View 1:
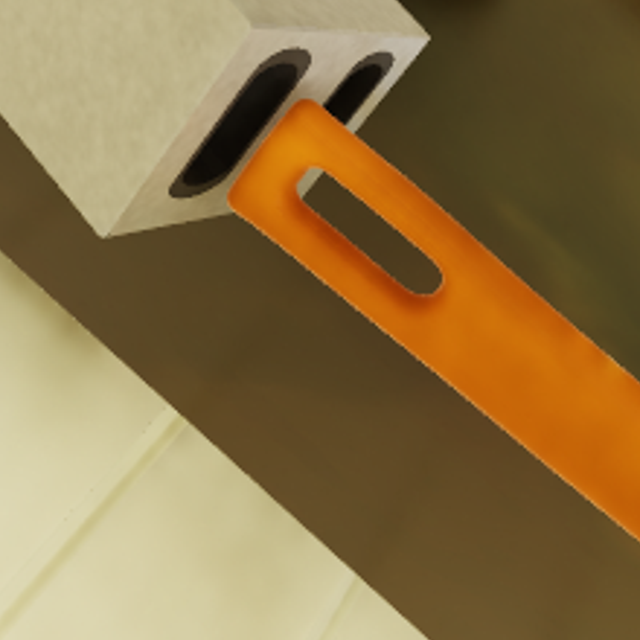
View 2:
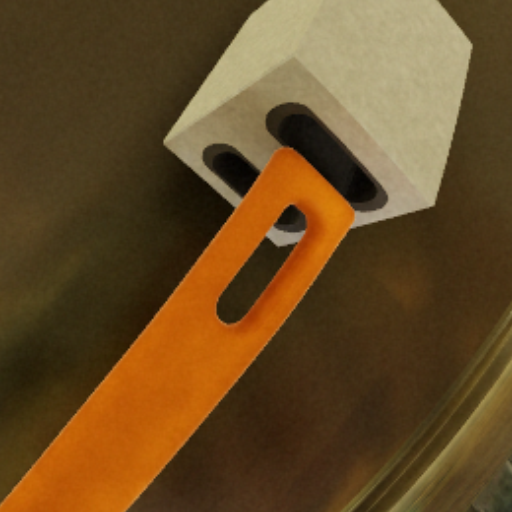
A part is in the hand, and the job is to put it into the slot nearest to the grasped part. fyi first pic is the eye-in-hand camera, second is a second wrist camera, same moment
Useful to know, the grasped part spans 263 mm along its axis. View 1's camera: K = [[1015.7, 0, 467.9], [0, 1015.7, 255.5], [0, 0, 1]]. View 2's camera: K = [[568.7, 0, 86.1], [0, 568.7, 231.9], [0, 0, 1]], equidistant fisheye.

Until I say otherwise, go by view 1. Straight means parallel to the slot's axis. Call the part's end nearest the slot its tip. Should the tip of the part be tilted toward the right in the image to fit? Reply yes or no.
yes
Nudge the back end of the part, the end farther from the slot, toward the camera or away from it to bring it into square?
Toward the camera
